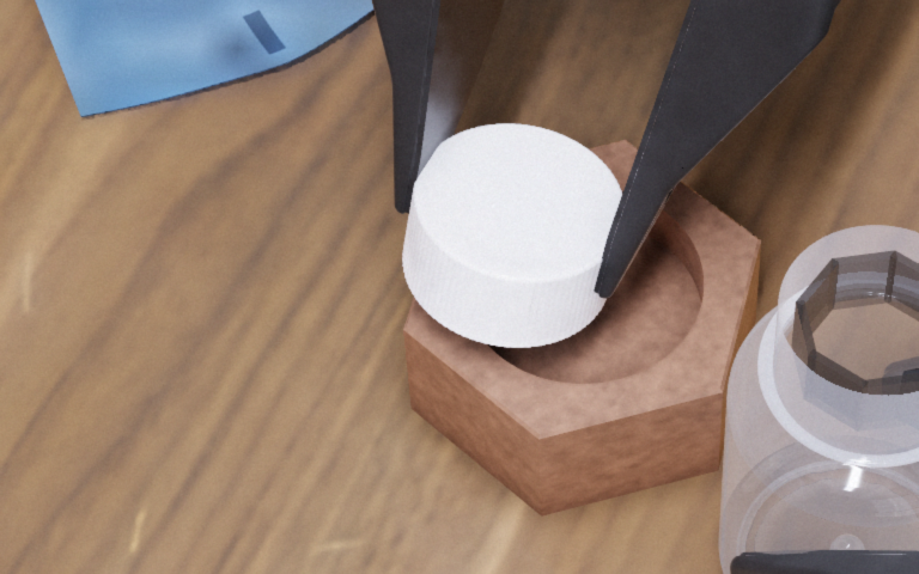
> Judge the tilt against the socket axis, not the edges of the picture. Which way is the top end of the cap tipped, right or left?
It's tipped right.
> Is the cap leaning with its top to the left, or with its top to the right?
Top to the right
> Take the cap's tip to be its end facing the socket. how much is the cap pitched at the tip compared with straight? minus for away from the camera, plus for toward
+6°
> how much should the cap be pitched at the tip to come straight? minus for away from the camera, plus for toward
-6°
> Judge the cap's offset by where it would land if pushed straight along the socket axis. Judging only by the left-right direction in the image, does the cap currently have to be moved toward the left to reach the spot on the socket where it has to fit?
No
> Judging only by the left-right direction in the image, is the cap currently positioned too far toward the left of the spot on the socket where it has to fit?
Yes
